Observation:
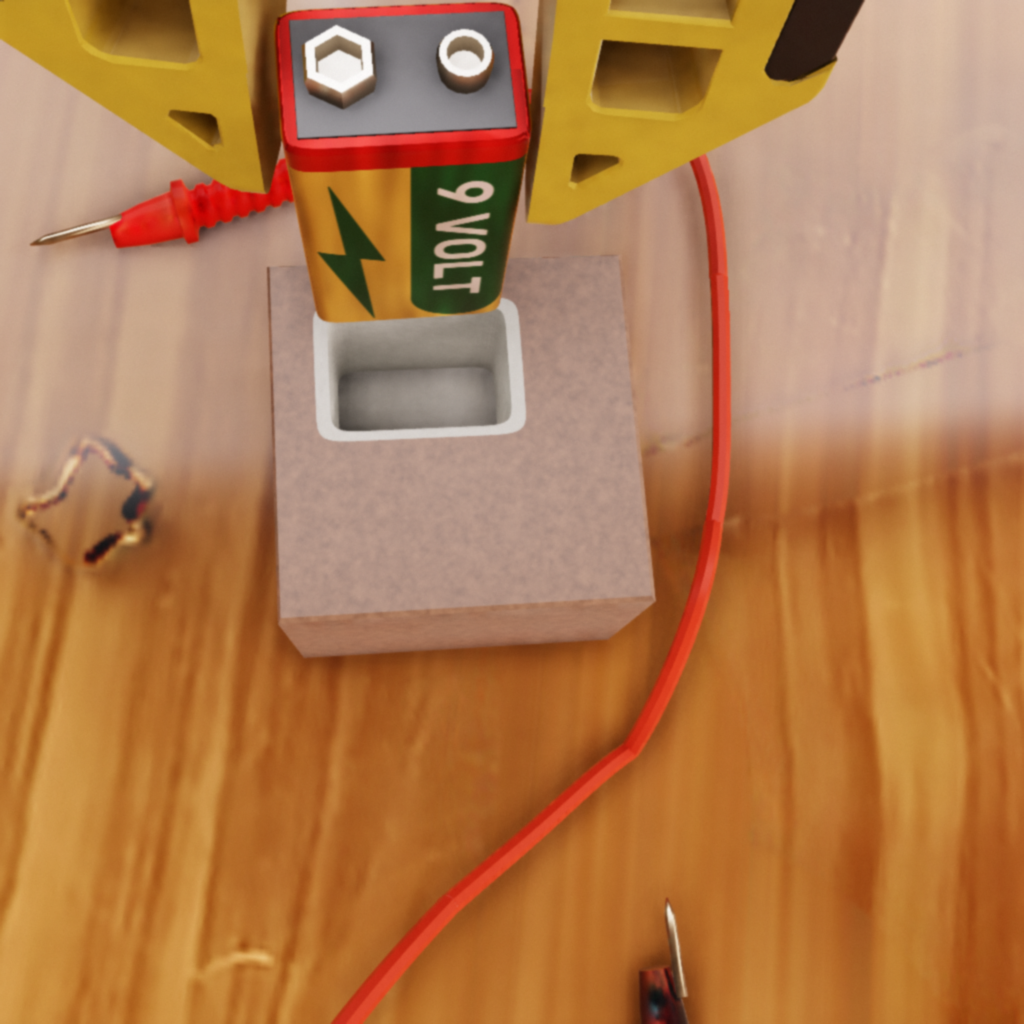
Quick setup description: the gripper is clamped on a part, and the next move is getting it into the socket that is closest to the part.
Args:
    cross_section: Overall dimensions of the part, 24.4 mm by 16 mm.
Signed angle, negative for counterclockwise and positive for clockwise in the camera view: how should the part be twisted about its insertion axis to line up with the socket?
2°

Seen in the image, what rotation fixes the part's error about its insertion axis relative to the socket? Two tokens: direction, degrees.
clockwise 2

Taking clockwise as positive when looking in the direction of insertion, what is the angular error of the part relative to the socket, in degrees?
-2°

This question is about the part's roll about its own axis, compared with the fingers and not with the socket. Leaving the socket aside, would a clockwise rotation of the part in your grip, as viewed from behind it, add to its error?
No

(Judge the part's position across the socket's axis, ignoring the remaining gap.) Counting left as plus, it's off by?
2 mm

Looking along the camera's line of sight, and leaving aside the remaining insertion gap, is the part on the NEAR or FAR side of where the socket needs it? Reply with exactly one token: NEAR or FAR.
FAR
